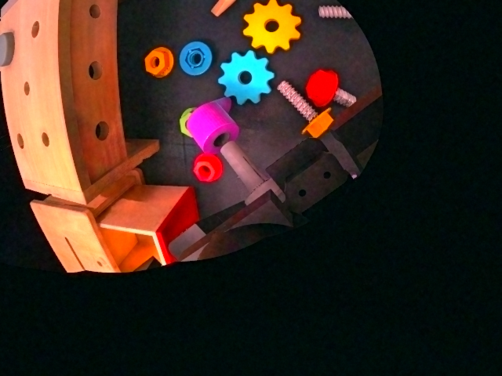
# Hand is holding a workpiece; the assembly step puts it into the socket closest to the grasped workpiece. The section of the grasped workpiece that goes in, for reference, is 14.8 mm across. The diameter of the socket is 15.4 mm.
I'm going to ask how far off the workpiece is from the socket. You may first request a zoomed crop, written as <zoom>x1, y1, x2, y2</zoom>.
<zoom>200, 110, 300, 210</zoom>
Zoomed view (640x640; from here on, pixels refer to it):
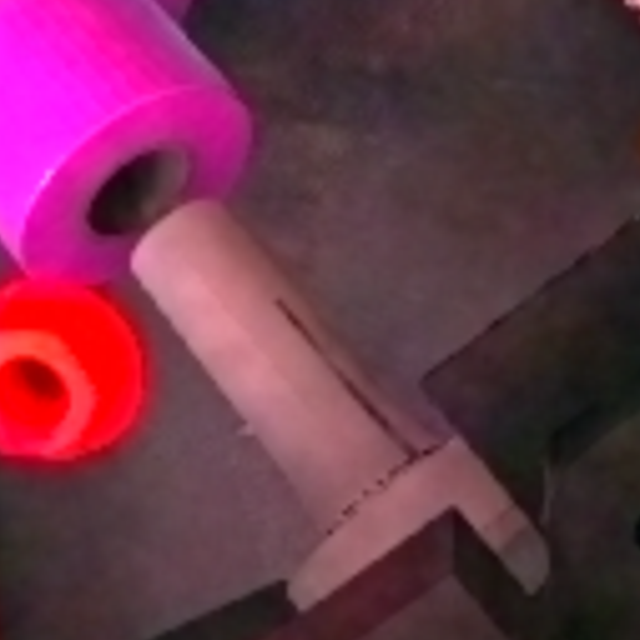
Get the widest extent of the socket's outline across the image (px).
120
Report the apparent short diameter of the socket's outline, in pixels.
60
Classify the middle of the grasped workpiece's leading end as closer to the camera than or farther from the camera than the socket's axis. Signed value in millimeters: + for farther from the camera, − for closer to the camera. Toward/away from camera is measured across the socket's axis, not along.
2
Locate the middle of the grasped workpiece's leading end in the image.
x=175, y=235
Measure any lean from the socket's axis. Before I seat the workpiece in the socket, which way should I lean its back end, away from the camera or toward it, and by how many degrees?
Toward the camera, by 5 degrees.
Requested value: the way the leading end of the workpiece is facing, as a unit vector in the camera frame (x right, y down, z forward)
[-0.61, -0.77, 0.20]
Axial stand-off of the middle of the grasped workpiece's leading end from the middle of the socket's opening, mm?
7 mm
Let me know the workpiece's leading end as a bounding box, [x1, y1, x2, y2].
[129, 196, 220, 273]
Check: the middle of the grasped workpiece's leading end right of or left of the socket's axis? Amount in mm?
0 mm
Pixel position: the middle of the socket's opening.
x=138, y=192
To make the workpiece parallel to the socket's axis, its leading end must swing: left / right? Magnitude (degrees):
0 degrees
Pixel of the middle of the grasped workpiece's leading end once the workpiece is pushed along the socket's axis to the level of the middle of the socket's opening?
x=144, y=197
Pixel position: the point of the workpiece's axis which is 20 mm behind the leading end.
x=269, y=351
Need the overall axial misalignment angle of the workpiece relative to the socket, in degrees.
5
